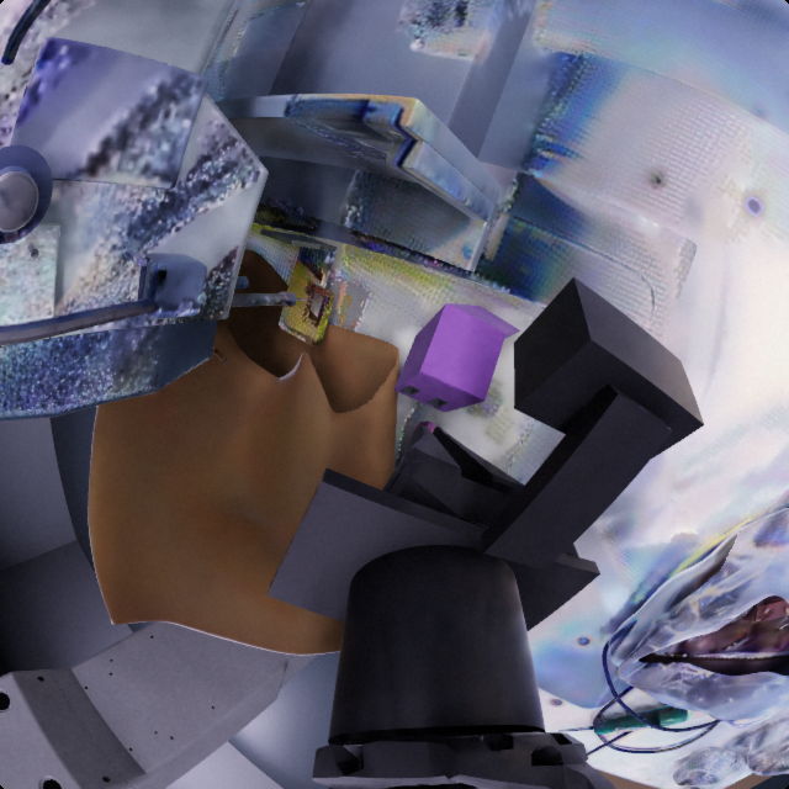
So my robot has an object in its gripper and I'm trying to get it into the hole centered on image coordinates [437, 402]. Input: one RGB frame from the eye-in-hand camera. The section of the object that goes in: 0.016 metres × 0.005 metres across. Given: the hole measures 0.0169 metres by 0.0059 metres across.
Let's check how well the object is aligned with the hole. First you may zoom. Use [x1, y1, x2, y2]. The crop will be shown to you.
[380, 350, 510, 480]
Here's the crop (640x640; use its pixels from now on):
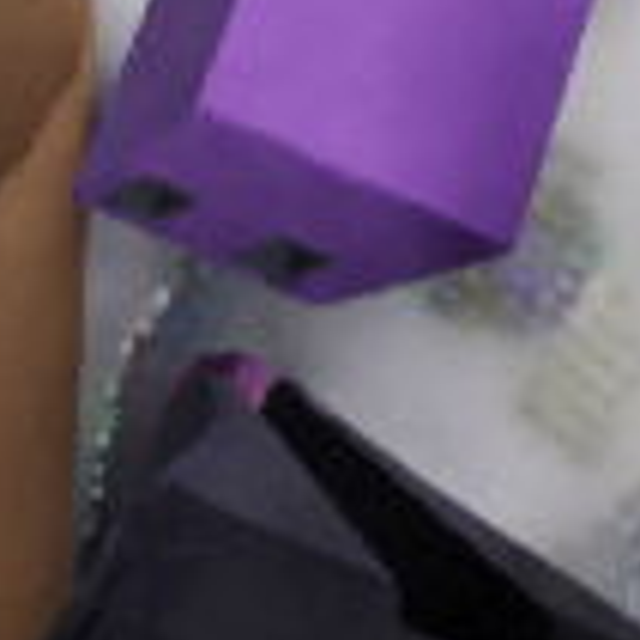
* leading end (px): [229, 359]
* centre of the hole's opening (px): [281, 260]
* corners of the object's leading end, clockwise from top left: [183, 351], [240, 349], [279, 367], [219, 367]
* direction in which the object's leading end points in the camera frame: [0.36, -0.91, 0.21]
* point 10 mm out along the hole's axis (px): [250, 344]
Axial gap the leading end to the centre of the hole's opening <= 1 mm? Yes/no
no
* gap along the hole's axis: 10.9 mm
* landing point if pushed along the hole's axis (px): [262, 270]
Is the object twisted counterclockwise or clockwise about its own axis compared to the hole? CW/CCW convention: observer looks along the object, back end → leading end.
clockwise
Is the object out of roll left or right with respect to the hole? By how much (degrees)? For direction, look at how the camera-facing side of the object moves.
right, 8°
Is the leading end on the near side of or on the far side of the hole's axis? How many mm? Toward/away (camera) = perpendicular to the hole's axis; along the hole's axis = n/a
Unclear from this view: somewhere between 2.0 mm to the near side and 10.0 mm to the far side. I'd look again from closer, or from another side.
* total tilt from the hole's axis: 0°
